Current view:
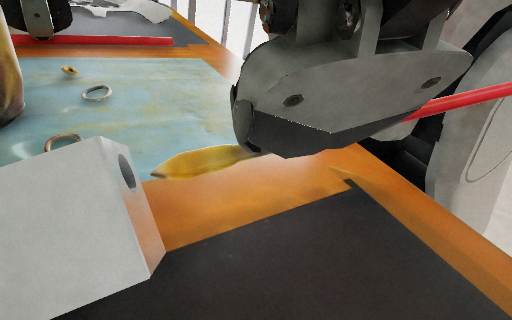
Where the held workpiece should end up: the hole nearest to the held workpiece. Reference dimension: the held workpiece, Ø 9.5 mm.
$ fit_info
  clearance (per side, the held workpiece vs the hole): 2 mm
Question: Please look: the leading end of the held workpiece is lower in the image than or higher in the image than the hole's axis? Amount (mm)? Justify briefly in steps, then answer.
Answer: Leading end at (149, 174), hole at (127, 173)
Gap along the axis ≈ 5.8 mm
Pushed straight in, it lands at (132, 180)
Its miss has a component of 8.8 px toward the bottom of the picture
Scale that way ≈ 3.04 px/mm
Offset = 8.8 / 3.04 = 2.9 mm
Final answer: 2.9 mm lower

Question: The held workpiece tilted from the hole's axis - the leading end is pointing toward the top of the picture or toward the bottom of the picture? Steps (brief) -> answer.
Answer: Leading end at (149, 174)
50 mm back along its center line: (286, 142)
If it were straight, that would be at (285, 126)
The difference has a component of 15.6 px toward the bottom of the picture
At about 2.72 px/mm, that's 15.6 / 2.72 = 5.7 mm
Its rear end leans asin(5.7 / 50) = 7° that way, so its leading end points toward the top of the picture
Final answer: Up

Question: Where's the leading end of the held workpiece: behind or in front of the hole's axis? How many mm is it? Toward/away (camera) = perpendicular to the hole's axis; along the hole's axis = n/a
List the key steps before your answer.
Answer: Leading end at (149, 174), hole at (127, 173)
Gap along the axis ≈ 5.8 mm
Pushed straight in, it lands at (132, 180)
Its miss has a component of 1.4 px away from the viewer
Scale that way ≈ 0.77 px/mm
Offset = 1.4 / 0.77 = 1.8 mm
Final answer: 1.8 mm behind

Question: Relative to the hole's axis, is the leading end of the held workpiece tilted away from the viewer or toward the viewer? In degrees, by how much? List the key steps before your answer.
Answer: If it were straight, the held workpiece would be seen about 80° from end-on
It's seen about 83° from end-on
Its rear end leans 83 - 80 = 3° away from the viewer, so its leading end points toward the viewer
Final answer: 3 degrees toward

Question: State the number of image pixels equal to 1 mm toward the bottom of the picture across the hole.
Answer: 3.1

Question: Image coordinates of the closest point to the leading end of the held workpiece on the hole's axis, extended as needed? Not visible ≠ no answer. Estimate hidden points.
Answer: (145, 167)

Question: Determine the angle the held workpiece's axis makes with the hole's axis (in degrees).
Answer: 8
